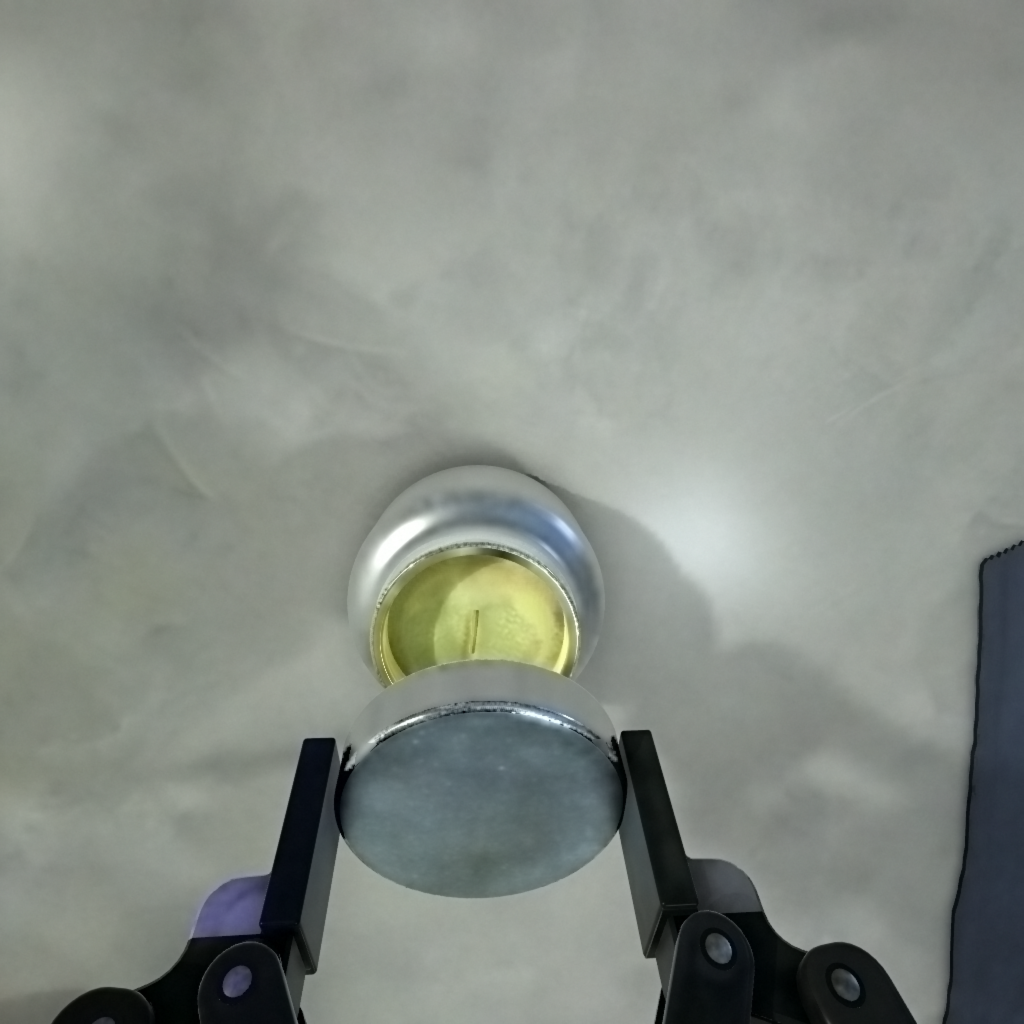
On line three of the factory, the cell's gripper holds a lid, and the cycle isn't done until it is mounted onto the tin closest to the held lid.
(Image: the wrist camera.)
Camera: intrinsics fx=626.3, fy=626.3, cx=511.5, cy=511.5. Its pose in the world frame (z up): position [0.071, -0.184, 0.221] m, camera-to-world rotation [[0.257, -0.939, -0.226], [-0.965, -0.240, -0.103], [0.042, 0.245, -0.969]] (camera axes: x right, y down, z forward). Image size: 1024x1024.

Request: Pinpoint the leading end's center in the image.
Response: (482,762)
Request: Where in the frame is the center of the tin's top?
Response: (476,644)
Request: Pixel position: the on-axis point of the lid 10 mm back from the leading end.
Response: (483,800)
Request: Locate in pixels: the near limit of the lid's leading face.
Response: (485,657)
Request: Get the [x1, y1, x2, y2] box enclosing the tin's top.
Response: [369, 543, 582, 737]
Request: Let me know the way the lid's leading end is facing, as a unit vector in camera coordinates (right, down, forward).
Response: [-0.06, -0.47, 0.88]
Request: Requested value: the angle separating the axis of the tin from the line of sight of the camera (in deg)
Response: 26
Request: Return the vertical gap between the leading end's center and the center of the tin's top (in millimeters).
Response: 32.4
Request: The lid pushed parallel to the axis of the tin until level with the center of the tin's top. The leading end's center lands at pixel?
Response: (482,690)
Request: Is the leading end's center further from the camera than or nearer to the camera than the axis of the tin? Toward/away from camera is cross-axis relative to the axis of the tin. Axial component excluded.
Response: Further
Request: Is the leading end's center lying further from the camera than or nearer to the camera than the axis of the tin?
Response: Further
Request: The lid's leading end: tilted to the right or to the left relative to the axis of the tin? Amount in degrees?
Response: 1° left
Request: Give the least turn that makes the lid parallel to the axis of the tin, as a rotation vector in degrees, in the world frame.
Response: [-5, 13, 0]
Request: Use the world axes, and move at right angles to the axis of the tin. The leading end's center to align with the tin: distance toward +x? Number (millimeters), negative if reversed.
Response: 13.4
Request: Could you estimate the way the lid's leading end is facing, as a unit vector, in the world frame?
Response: [0.23, 0.08, -0.97]
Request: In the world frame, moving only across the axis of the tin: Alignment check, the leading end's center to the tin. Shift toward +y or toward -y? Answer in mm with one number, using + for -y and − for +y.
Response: -5.3
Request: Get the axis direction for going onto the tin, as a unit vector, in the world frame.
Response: [0.00, 0.00, -1.00]
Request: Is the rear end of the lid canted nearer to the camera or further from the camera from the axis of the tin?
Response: Further
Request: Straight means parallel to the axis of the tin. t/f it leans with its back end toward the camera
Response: false
